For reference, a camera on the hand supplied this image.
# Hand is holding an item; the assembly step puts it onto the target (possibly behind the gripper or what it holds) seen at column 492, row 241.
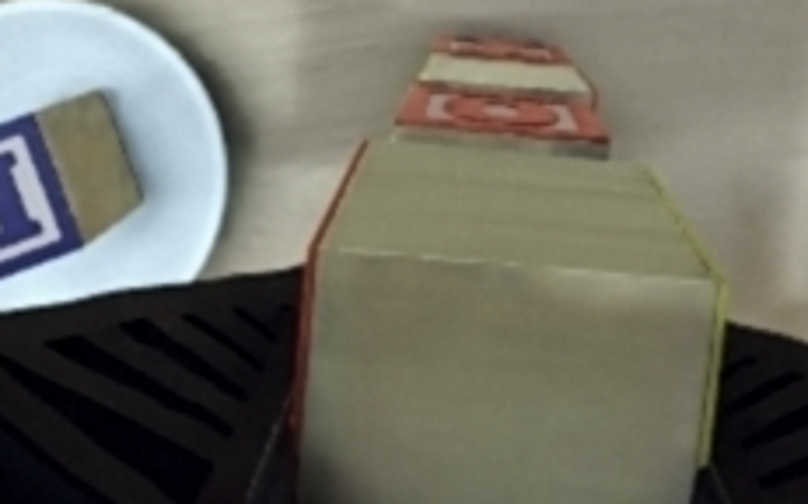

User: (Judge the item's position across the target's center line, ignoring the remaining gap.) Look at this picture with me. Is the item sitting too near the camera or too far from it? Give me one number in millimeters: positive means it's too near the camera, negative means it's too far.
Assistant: +3 mm
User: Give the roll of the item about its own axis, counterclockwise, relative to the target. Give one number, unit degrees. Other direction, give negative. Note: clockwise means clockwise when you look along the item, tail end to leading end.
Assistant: -0.2
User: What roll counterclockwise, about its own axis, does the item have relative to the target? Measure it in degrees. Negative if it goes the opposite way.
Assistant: -0.2
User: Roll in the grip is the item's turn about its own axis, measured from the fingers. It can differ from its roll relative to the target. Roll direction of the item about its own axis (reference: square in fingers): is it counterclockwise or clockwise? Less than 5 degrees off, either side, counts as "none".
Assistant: none
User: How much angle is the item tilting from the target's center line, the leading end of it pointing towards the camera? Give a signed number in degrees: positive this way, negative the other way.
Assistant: 2.7
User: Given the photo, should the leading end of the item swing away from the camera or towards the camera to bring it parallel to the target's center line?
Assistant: Away
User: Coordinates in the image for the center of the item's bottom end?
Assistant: (492, 284)
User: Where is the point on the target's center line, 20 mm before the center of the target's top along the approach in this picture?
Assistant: (495, 304)
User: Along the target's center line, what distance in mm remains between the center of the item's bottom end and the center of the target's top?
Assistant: 22 mm
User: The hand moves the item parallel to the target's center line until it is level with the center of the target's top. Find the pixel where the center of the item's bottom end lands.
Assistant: (490, 217)
